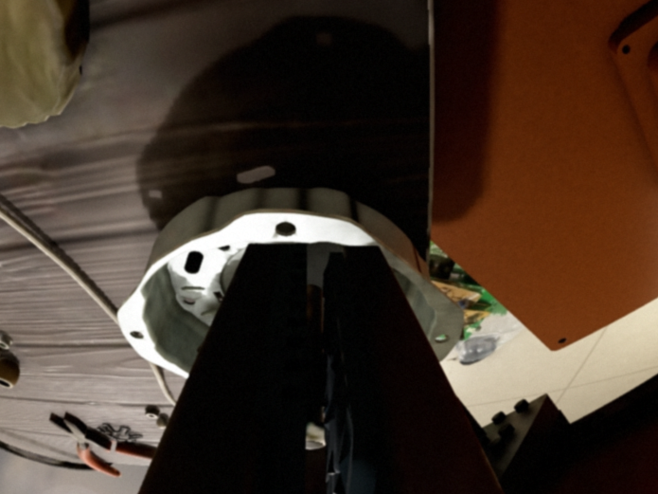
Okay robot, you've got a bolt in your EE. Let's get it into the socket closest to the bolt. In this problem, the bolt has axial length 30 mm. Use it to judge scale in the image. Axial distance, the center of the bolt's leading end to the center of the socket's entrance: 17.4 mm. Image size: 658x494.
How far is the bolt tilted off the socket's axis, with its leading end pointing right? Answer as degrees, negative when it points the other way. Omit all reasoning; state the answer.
1
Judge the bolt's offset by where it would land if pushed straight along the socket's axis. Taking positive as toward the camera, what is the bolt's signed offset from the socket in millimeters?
+2.0 mm
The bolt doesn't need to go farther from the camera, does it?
Yes, it does.
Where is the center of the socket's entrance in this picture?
(285, 229)
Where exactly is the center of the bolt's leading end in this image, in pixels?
(311, 288)
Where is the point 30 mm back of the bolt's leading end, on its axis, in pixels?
(310, 443)
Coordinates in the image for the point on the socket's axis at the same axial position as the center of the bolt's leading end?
(283, 294)
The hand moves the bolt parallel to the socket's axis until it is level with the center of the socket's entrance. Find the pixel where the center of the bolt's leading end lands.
(310, 223)
